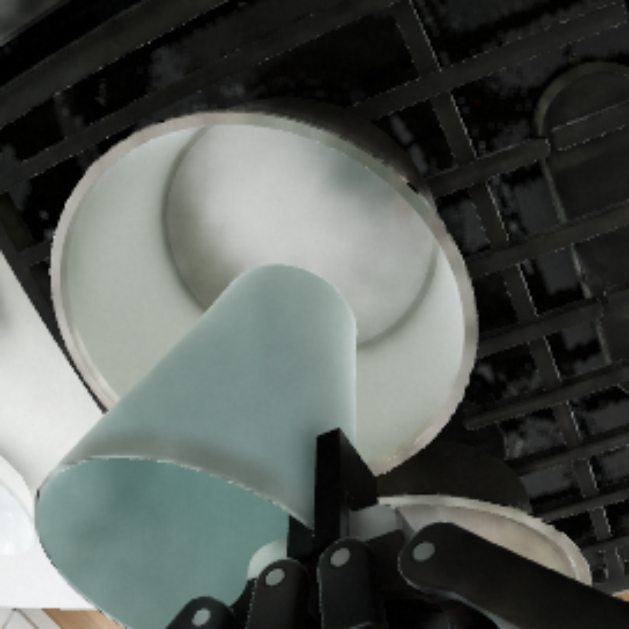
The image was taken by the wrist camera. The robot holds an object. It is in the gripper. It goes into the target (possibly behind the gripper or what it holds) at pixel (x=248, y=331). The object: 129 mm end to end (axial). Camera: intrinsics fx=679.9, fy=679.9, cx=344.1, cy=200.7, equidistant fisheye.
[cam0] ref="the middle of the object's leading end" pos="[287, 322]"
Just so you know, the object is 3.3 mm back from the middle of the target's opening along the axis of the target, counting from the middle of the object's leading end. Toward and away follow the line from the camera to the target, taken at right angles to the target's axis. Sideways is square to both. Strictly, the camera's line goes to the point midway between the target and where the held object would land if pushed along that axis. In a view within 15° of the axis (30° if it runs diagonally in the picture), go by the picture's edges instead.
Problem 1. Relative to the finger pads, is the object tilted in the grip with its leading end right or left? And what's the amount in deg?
8° right

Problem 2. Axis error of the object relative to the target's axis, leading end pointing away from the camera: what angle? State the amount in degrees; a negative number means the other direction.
-1

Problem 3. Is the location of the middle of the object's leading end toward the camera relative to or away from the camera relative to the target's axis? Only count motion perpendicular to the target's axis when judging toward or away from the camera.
toward

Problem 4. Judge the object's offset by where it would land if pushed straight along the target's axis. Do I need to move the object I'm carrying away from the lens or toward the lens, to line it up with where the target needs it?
I need to move it away from the lens.

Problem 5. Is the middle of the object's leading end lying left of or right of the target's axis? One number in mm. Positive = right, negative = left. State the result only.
13.0

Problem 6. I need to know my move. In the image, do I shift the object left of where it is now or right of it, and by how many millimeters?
Left of it, 13.0 mm
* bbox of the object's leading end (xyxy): [223, 262, 355, 377]
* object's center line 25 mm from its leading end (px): [273, 357]
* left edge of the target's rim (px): [66, 238]
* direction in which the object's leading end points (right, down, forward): [0.14, -0.37, 0.92]
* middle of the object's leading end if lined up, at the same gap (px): [246, 335]
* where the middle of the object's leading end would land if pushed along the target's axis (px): [289, 318]
